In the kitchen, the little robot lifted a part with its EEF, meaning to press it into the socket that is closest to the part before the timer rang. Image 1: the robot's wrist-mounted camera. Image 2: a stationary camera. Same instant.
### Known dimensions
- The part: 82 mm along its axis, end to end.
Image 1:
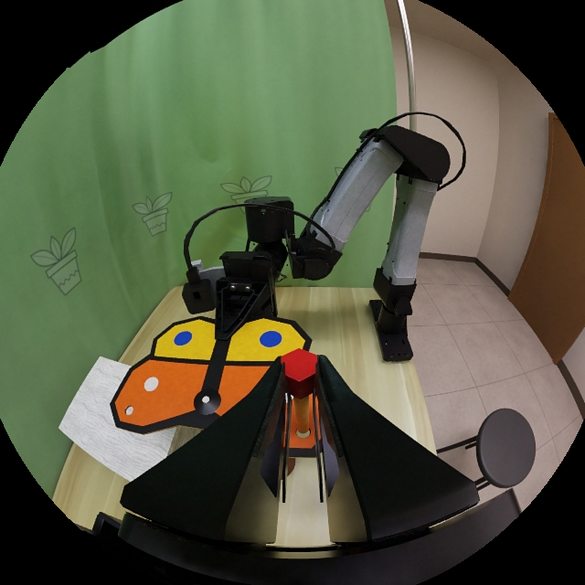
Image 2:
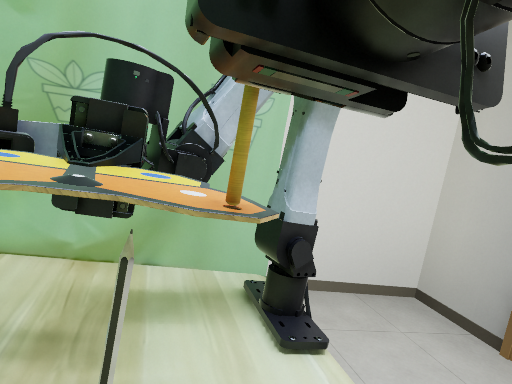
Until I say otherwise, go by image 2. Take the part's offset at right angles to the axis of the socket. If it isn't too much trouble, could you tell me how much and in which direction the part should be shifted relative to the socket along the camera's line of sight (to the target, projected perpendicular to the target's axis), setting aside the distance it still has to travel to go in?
1.6 mm toward the camera

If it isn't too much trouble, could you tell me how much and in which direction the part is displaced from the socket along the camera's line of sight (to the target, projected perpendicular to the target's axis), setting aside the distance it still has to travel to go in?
1.6 mm away from the camera
